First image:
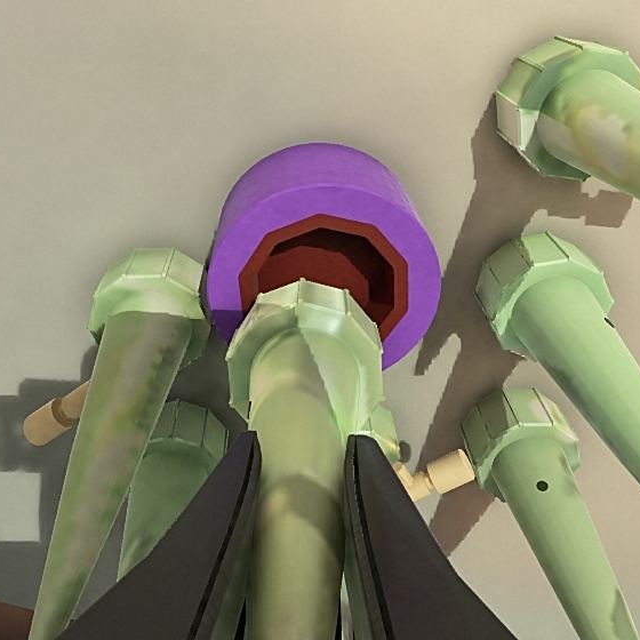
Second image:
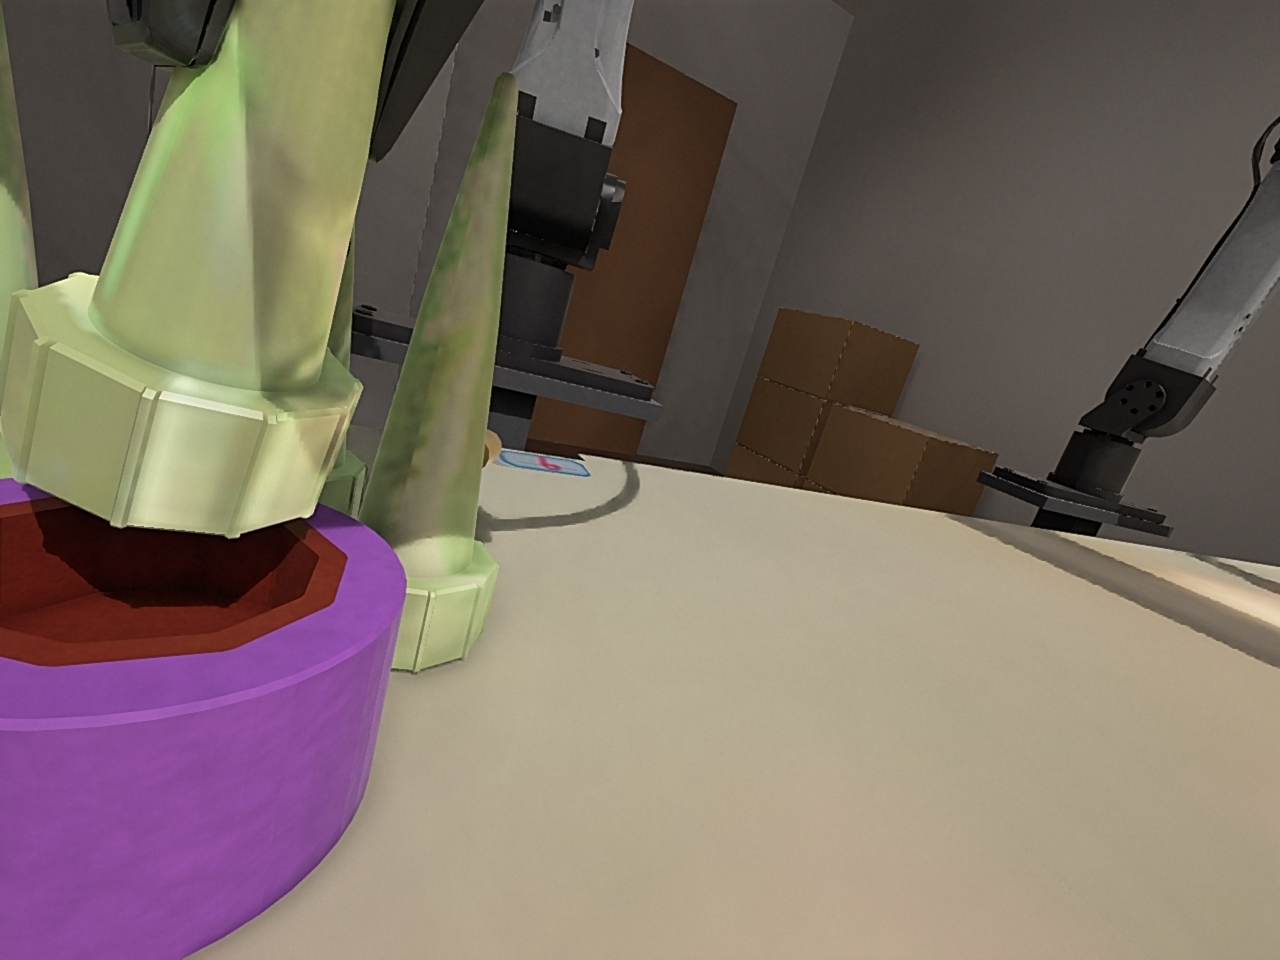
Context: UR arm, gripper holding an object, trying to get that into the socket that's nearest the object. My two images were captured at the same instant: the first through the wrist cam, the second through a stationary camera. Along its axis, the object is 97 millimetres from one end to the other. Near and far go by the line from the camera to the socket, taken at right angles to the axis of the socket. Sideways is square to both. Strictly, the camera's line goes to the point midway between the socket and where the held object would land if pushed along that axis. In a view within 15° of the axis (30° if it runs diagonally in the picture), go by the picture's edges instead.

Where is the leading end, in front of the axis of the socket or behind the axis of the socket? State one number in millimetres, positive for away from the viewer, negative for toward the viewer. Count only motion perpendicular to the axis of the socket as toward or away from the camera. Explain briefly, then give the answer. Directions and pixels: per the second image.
The second image: leading end at (183, 457), socket at (152, 558)
The first image: leading end at (306, 348), socket at (324, 293)
Let g be the gap along the axis, d the offset away from the second image's camera, and s the offset to the right in the second image
s ≈ 2.0 mm
In the second image it looks 12.1 mm out along the axis: 0.89 g + 0.45 d - 0.01 s = 12.1
In the first image it looks 11.3 mm out along the axis: 0.52 g + 0.79 d - 0.32 s = 11.3
Solving: g = 9.0 mm, d = 9.2 mm
Final answer: +9.2
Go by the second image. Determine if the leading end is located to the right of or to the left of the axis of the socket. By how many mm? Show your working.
Leading end at (183, 457), socket at (152, 558)
Gap along the axis ≈ 8.8 mm
Pushed straight in, it lands at (177, 523)
Its miss has a component of 21.6 px to the right
Scale that way ≈ 10.77 px/mm
Offset = 21.6 / 10.77 = 2.0 mm
Final answer: 2.0 mm right
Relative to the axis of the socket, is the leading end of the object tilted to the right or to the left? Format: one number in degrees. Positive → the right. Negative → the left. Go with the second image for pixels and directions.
-7
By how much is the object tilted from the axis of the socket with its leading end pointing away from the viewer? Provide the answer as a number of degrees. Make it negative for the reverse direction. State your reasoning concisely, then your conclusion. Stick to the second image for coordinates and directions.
If it were straight, the object would be seen about 71° from end-on
It's seen about 59° from end-on
Its back end leans 71 - 59 = 12° toward the viewer, so its leading end points away from the viewer
Final answer: +12
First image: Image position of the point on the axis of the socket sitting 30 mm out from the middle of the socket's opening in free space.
(335, 379)
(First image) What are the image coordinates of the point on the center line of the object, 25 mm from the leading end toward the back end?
(304, 402)
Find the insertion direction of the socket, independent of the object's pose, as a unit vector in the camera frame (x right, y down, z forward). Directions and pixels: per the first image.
[-0.03, -0.39, 0.92]
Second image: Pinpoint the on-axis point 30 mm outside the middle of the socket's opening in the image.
(175, 284)
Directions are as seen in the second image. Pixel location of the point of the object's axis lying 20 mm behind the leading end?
(225, 306)
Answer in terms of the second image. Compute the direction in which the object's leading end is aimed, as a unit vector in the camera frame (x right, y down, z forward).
[-0.48, 0.82, 0.33]
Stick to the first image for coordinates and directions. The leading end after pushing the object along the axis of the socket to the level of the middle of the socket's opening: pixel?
(305, 325)
